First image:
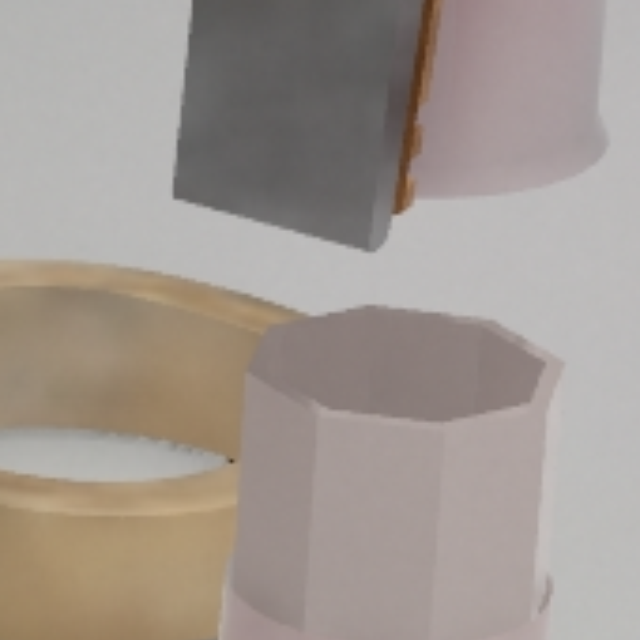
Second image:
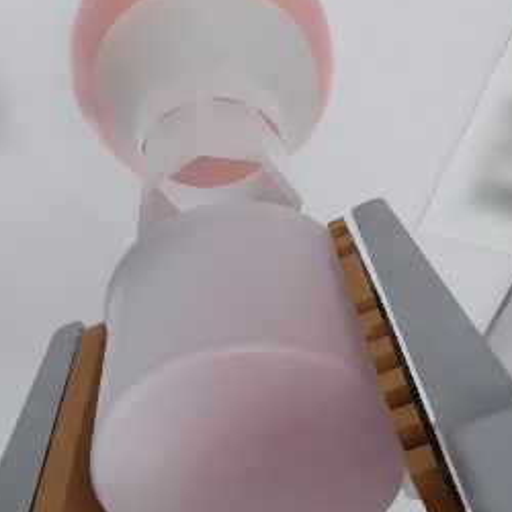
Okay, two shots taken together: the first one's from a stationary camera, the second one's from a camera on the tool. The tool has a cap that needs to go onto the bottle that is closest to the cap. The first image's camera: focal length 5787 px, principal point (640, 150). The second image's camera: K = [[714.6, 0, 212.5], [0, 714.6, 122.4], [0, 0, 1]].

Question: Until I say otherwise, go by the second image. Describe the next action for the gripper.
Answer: Move the cap 2 mm towards the camera. Then push it straight on.
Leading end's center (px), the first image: (395, 124)
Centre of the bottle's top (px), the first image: (405, 366)
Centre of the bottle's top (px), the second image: (219, 221)
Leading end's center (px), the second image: (236, 315)
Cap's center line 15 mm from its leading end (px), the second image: (246, 412)
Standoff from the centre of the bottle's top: 19 mm
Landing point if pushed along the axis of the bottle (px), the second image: (226, 231)
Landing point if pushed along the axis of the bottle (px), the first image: (379, 361)
